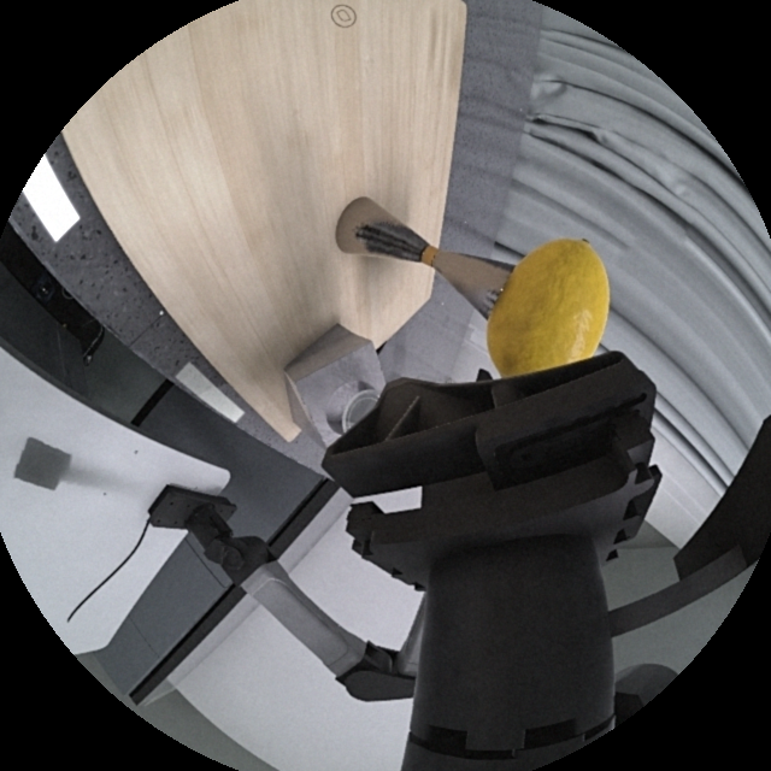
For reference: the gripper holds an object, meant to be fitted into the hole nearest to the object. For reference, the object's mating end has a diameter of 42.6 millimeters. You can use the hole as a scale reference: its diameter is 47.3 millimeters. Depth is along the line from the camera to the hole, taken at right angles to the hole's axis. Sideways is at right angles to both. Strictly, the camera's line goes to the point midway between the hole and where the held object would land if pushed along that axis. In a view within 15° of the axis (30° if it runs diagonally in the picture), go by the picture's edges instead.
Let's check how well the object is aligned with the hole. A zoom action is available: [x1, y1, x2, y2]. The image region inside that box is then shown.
[280, 310, 420, 450]
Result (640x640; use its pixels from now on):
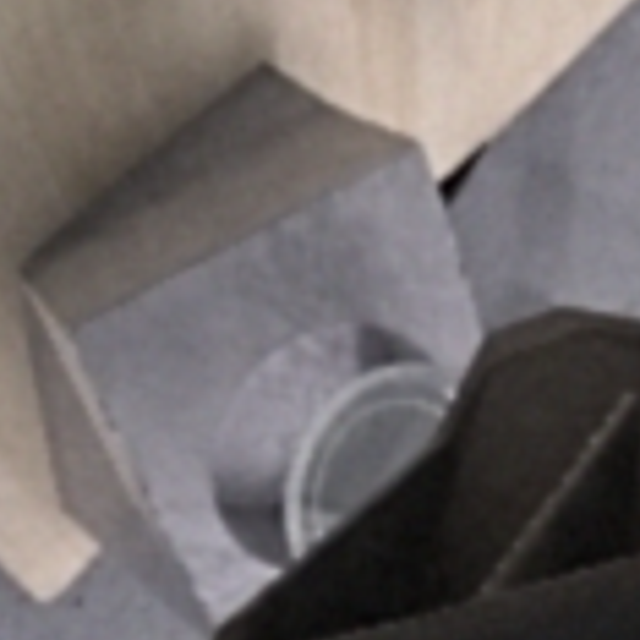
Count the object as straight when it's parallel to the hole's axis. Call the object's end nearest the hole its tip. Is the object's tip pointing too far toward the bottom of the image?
Yes
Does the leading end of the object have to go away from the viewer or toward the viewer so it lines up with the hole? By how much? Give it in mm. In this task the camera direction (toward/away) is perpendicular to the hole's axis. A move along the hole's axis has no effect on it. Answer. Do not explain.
3.3 mm away
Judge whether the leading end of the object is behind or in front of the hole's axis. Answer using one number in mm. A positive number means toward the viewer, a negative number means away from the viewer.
3.3
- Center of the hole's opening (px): (336, 453)
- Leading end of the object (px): (395, 496)
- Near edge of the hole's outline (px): (250, 373)
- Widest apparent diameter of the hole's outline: 271 px
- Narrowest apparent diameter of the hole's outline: 219 px
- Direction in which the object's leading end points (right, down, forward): [-0.61, -0.04, 0.79]
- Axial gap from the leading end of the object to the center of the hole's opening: 24.1 mm
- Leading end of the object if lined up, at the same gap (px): (402, 513)
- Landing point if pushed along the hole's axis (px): (330, 437)
